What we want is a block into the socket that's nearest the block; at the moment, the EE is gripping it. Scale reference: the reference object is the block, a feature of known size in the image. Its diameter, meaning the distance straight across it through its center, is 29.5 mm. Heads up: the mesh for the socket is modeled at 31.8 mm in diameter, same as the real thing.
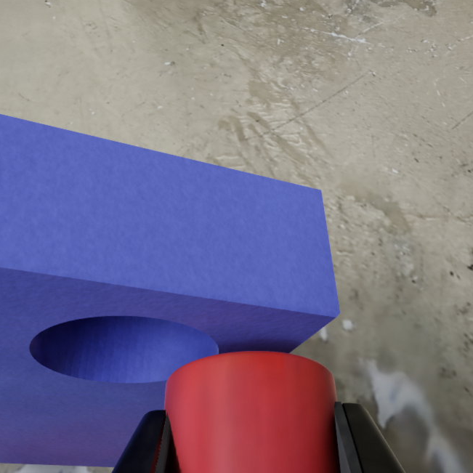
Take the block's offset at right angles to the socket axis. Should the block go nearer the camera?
Yes
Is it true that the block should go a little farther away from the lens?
No
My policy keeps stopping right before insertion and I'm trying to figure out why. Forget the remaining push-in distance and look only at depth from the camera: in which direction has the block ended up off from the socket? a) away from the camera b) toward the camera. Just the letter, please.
a
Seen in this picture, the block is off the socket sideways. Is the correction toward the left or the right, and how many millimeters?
Toward the left, 21.6 mm
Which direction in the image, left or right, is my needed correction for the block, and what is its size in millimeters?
Left, 21.6 mm
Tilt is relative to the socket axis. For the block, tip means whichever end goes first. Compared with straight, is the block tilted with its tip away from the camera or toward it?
It's tilted with its tip away from the camera.
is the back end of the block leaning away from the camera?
no
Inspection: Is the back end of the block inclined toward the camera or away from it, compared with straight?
The back end is inclined 2° toward the camera.
